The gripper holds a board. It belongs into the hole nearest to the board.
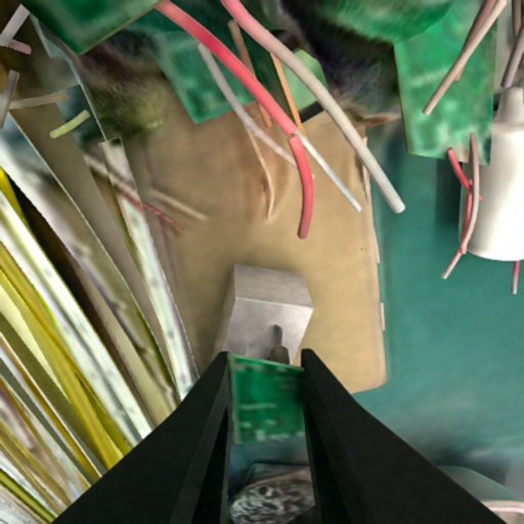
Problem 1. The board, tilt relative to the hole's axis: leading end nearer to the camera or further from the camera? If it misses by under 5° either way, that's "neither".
neither
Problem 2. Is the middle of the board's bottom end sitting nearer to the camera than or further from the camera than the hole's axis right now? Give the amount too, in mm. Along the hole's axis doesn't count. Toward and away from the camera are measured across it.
nearer, 5.2 mm
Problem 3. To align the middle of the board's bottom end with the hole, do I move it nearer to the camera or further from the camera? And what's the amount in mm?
further, 5.2 mm
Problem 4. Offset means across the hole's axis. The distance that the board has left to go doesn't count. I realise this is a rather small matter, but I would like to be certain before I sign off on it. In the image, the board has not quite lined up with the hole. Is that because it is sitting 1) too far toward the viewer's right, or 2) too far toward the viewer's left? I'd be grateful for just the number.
1
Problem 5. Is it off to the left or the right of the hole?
right
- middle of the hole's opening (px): [261, 357]
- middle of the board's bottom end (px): [265, 376]
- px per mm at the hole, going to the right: 2.8
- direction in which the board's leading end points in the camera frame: [-0.08, -0.50, 0.86]
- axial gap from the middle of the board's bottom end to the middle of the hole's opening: 13.8 mm
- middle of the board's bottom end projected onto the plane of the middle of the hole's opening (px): [261, 346]
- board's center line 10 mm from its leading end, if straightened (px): [269, 403]
